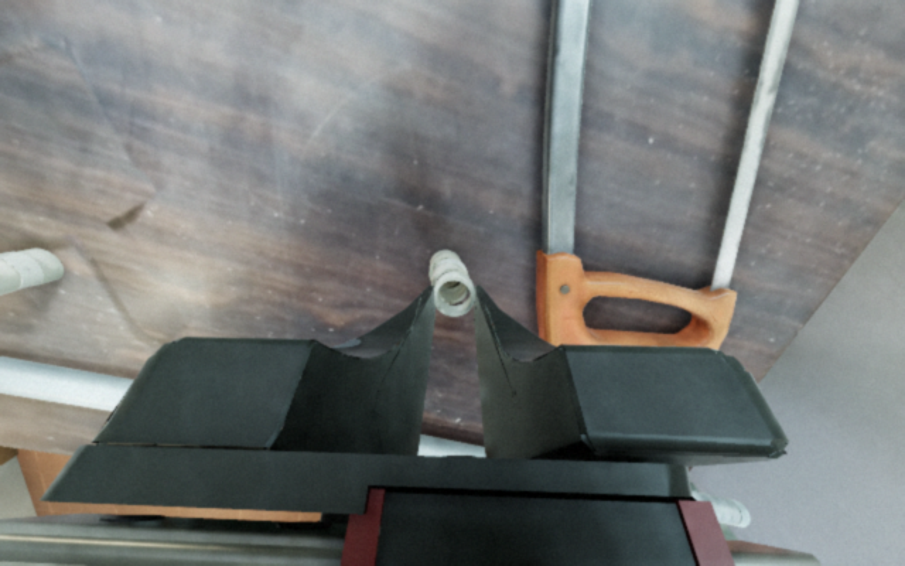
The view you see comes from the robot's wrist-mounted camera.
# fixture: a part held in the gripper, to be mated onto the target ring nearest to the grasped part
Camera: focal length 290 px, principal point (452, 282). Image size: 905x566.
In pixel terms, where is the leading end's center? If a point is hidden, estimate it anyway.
(454, 290)

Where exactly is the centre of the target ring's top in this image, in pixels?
(450, 286)

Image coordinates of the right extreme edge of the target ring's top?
(470, 284)

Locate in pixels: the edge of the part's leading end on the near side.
(452, 271)

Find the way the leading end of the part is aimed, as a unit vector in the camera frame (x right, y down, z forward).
[0.04, -0.30, 0.95]

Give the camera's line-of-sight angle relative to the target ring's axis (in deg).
22

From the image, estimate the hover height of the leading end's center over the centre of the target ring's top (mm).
5.0

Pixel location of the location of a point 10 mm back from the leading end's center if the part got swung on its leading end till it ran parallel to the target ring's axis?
(455, 298)

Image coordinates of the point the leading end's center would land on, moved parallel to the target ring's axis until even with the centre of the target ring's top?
(453, 287)

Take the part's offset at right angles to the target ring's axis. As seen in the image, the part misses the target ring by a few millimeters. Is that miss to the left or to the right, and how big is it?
To the right, 1.7 mm

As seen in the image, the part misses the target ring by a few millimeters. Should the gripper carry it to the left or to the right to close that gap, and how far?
To the left, 1.7 mm

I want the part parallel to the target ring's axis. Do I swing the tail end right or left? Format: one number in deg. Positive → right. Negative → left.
4
